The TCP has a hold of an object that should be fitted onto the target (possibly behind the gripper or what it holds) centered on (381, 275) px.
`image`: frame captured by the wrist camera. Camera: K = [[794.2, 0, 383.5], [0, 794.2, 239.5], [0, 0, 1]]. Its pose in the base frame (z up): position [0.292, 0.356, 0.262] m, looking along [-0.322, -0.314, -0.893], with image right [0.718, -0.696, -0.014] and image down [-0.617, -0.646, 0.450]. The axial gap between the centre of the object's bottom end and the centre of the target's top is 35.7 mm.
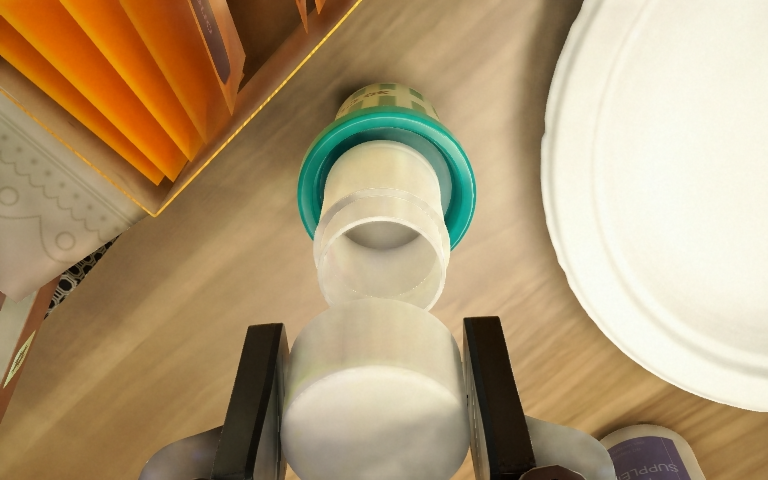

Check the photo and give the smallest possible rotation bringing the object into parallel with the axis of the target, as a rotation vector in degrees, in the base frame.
[-4, 2, 0]
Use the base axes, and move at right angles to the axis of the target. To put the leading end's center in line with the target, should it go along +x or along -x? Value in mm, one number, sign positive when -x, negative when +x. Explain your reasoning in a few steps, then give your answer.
Move right ≈ 0.5 mm, along [0.69, -0.72, 0.00]
Move to the far side ≈ 0.0 mm, along [-0.72, -0.69, 0.00]
x: 0.5 × 0.69 + 0.0 × -0.72 = 0.3 mm
Answer: -0.3
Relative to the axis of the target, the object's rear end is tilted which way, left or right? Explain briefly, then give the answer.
Leading end at (375, 368)
20 mm back along its center line: (375, 445)
If it were straight, that would be at (372, 439)
The difference has a component of 3.3 px right
At about 5.99 px/mm, that's 3.3 / 5.99 = 0.6 mm
Its rear end leans asin(0.6 / 20) = 2° that way, so its leading end points left
Answer: Right
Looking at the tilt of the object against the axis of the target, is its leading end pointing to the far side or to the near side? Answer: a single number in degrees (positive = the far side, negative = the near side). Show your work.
If it were straight, the object would be seen about 36° from end-on
It's seen about 40° from end-on
Its rear end leans 40 - 36 = 4° to the far side, so its leading end points to the near side
Answer: -4
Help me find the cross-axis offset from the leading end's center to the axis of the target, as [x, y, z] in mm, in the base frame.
[0.4, -0.3, 0.0]
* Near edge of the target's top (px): (383, 216)
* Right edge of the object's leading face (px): (461, 369)
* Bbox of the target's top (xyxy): [317, 216, 446, 329]
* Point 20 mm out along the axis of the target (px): (379, 322)
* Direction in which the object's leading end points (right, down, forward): [-0.01, -0.51, 0.86]
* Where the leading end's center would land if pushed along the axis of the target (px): (378, 275)
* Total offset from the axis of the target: 0.5 mm
